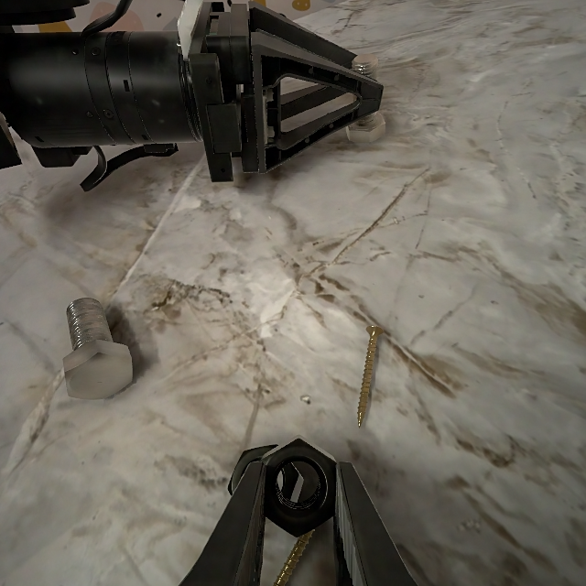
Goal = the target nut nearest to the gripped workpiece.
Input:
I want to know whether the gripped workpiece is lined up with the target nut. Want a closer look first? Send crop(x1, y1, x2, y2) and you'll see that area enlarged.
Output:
crop(140, 336, 390, 586)
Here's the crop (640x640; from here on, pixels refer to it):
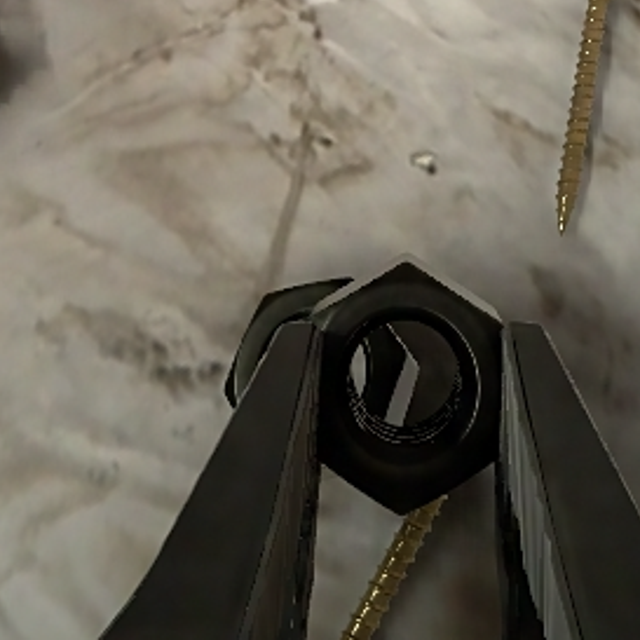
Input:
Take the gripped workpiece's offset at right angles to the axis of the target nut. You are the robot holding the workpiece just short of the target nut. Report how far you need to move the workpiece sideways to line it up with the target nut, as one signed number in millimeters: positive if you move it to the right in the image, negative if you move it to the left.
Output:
-12.5 mm
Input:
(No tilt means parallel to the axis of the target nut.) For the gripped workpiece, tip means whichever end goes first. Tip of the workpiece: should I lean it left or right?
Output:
Right.
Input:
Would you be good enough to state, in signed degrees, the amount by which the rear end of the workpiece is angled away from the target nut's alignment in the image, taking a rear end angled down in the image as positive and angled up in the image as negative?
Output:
+21°
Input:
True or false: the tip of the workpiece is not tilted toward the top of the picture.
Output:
False
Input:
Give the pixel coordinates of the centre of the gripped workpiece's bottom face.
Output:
(404, 361)
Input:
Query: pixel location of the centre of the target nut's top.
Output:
(312, 371)
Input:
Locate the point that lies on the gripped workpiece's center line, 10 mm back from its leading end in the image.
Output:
(404, 382)
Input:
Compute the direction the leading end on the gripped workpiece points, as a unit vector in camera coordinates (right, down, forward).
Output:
[0.02, 0.28, 0.96]
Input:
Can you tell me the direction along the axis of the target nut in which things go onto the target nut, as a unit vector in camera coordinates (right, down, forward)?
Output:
[0.17, 0.60, 0.79]
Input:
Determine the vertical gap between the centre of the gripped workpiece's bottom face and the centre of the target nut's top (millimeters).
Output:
6.6 mm
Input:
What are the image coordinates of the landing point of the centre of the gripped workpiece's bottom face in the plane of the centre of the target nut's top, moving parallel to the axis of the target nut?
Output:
(413, 371)
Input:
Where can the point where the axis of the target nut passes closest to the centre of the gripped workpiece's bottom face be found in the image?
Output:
(299, 361)
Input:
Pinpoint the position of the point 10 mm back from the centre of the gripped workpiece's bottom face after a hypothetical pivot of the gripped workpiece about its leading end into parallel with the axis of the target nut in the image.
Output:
(390, 344)
